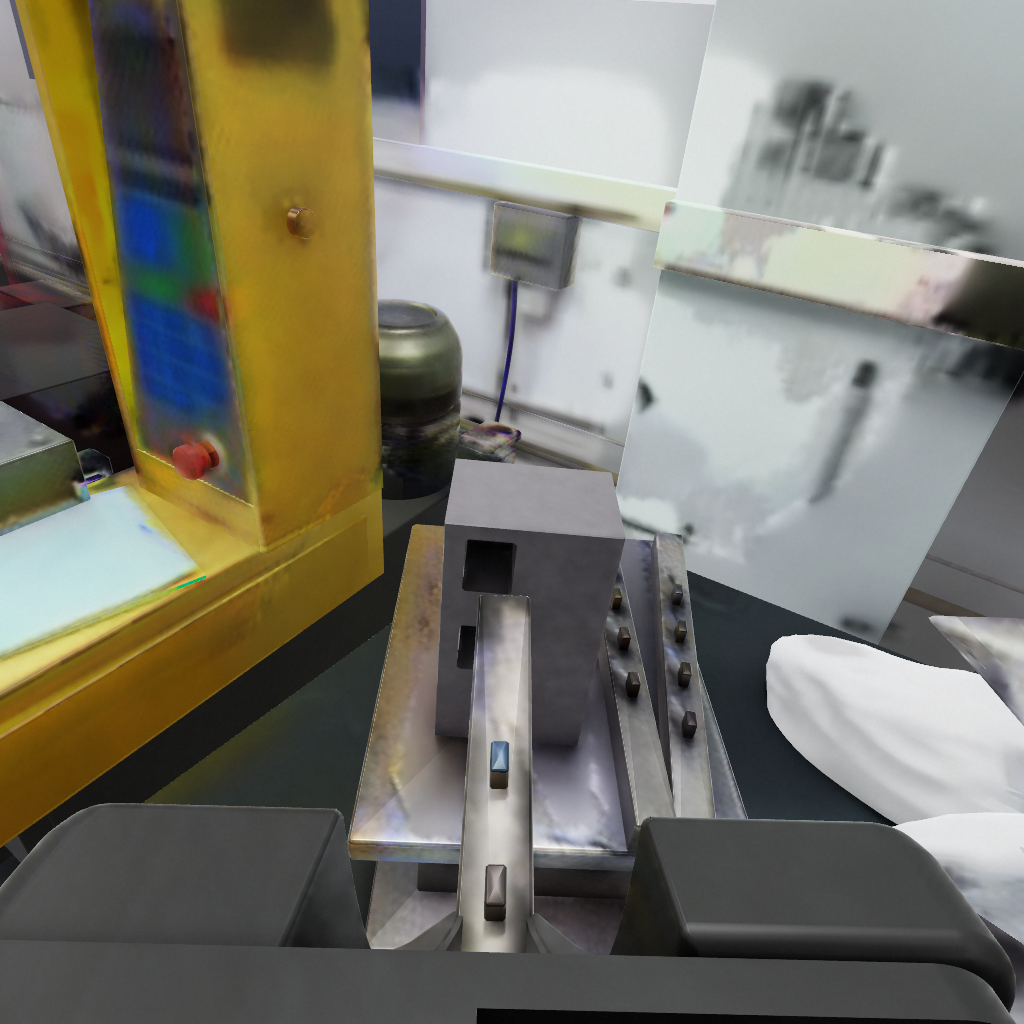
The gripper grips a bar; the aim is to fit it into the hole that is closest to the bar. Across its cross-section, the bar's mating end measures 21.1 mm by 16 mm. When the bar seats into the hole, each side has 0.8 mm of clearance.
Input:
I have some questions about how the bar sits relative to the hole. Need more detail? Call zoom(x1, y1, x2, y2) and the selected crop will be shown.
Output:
zoom(370, 430, 750, 810)
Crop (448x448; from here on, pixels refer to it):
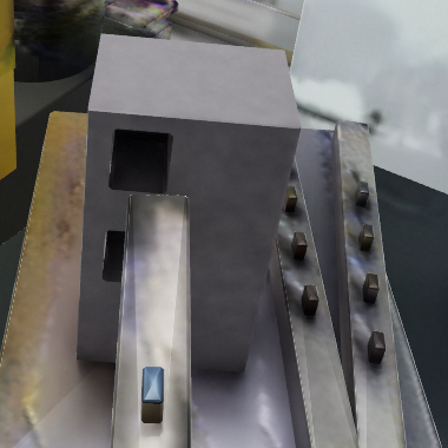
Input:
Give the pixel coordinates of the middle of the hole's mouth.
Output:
x=140, y=162
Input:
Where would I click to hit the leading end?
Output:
x=157, y=219
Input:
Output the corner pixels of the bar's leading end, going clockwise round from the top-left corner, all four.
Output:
x=127, y=191, x=189, y=193, x=185, y=245, x=128, y=244
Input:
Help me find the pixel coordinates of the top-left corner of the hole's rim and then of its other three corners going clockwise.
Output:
x=112, y=128, x=173, y=133, x=166, y=194, x=108, y=189
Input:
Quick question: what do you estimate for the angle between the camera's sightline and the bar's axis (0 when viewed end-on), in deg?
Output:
48°
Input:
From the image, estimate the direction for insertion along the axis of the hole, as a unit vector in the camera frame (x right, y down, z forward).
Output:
[0.01, -0.55, 0.84]
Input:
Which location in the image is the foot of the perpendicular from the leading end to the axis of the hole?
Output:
x=136, y=219
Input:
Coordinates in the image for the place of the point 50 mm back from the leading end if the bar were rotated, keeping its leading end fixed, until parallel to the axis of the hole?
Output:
x=151, y=376
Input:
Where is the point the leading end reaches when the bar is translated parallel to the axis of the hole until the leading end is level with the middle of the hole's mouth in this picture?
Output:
x=159, y=162
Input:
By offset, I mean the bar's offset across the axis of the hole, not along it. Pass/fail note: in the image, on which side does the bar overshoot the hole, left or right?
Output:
Right
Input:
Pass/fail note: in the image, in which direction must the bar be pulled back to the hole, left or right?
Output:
Left
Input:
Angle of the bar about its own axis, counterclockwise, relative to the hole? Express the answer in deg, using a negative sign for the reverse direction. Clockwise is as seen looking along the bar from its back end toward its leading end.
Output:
4
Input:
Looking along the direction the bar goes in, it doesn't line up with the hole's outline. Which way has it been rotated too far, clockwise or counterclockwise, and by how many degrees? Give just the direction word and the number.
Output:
counterclockwise 4
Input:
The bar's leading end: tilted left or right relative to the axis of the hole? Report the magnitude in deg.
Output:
0°
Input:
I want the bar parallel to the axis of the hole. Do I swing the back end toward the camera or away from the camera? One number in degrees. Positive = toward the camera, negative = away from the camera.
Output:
6
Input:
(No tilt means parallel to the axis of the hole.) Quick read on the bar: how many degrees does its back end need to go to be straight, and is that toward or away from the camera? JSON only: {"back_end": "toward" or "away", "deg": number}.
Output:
{"back_end": "toward", "deg": 6}
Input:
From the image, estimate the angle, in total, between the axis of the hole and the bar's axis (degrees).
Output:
6°
